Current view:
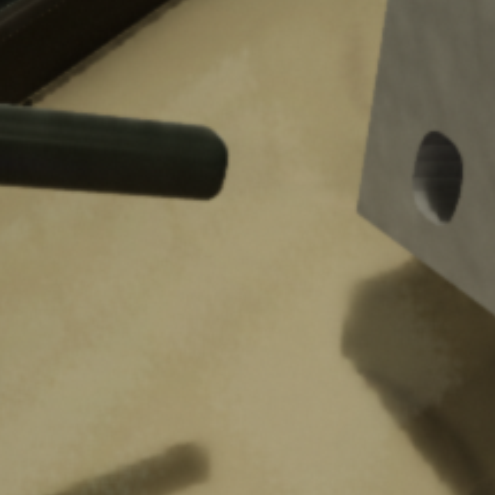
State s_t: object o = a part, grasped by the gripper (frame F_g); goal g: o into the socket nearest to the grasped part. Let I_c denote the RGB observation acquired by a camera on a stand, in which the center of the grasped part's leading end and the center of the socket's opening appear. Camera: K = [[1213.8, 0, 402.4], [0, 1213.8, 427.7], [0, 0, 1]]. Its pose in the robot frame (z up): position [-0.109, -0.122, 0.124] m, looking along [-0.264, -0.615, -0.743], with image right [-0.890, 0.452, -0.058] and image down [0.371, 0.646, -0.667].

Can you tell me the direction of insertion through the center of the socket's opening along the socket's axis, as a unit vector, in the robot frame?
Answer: [-0.94, 0.00, -0.35]
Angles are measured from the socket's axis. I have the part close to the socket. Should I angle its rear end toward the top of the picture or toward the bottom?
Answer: Bottom
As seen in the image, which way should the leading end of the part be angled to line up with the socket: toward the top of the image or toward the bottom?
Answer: top
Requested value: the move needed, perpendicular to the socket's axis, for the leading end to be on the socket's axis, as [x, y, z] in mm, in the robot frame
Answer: [-0.2, 4.2, 0.4]
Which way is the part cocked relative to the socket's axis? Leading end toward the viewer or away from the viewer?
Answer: Away
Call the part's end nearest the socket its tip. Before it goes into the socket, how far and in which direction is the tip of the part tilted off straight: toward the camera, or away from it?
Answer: 3° away from the camera
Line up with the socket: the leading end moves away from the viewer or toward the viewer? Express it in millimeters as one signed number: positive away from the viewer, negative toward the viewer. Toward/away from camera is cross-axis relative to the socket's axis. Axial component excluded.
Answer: -3.8
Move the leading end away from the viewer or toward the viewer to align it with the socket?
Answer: Toward
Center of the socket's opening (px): [436, 178]
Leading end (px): [217, 164]
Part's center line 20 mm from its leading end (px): [36, 148]
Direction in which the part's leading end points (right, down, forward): [0.82, -0.04, 0.57]
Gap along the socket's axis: 26.2 mm
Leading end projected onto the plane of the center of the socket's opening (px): [419, 163]
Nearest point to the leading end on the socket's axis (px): [231, 180]
